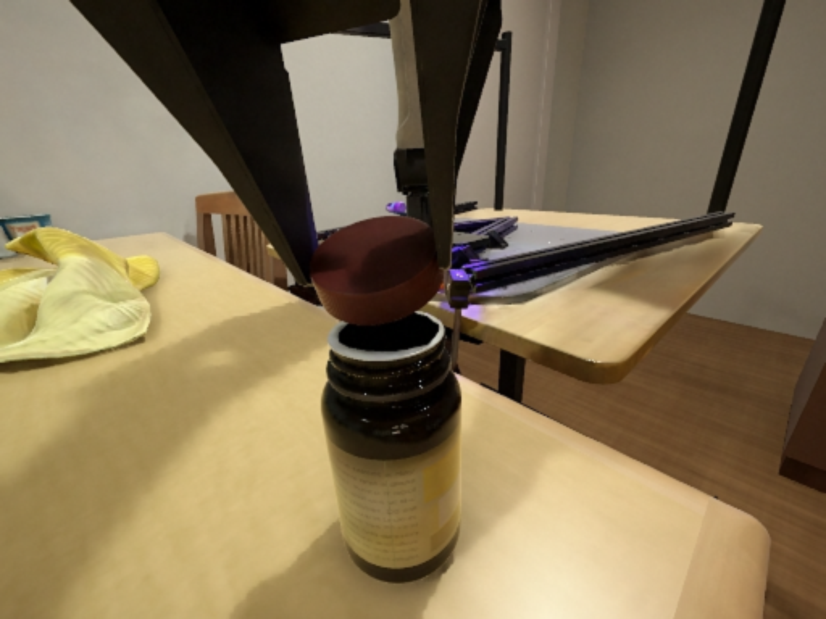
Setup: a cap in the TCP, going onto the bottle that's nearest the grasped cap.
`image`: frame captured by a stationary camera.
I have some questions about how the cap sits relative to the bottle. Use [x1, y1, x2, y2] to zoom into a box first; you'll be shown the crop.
[230, 230, 450, 450]
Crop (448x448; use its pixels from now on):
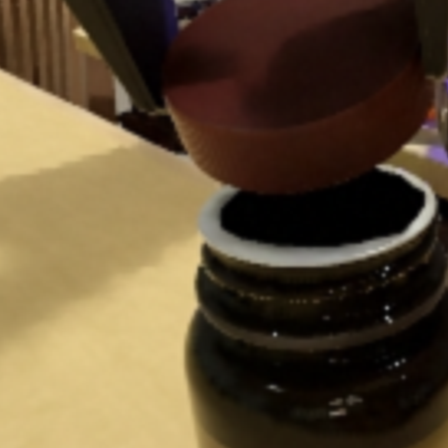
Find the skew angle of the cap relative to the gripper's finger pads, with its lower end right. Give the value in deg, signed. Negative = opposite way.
0
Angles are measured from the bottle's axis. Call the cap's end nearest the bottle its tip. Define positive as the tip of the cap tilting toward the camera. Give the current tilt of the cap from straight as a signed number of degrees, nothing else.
-22
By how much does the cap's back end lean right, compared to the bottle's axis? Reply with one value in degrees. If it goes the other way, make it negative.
-10
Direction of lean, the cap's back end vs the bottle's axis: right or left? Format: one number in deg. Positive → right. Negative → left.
-10
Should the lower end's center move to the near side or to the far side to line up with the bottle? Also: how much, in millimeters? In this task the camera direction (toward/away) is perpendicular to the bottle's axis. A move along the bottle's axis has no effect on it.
9.5 mm to the near side
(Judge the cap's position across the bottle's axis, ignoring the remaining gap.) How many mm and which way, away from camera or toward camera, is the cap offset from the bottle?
9.5 mm away from the camera.
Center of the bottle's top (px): (318, 202)
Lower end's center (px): (308, 99)
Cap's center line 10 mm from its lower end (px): (292, 47)
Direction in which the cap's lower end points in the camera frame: [0.17, 0.70, 0.69]
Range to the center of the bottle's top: 10.8 cm
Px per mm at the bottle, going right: 6.6
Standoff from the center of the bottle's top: 13.7 mm
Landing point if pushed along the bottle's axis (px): (314, 178)
